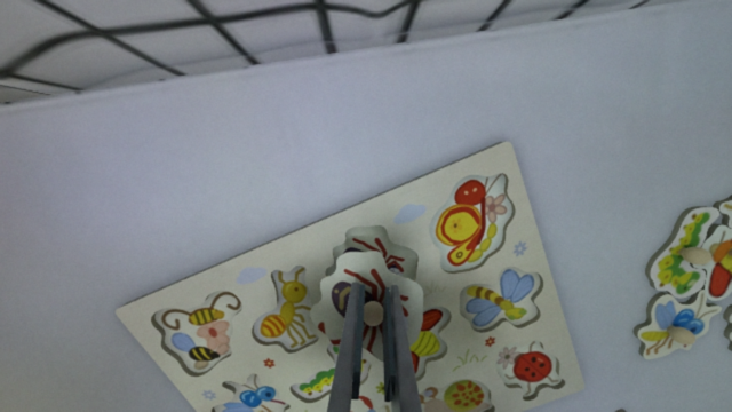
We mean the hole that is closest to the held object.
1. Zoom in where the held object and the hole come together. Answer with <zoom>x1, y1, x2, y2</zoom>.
<zoom>280, 210, 480, 410</zoom>
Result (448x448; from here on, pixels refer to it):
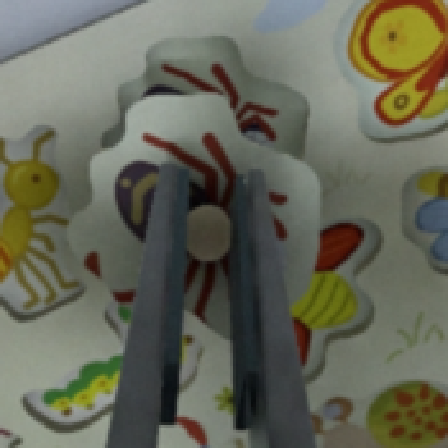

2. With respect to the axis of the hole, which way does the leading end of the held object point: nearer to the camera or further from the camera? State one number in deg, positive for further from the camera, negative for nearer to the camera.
19

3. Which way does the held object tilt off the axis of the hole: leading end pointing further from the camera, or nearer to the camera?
Further

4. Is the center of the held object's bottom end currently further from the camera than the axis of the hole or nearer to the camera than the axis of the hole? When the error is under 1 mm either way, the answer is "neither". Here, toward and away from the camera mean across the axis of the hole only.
Further

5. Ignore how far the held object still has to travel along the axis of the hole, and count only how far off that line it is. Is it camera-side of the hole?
No.
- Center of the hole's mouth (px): x=207, y=130
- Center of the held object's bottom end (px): x=196, y=214
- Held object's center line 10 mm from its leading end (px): x=197, y=227
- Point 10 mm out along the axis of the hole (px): x=209, y=147
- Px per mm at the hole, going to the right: 3.2
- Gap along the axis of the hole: 31.4 mm
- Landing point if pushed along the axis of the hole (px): x=192, y=152
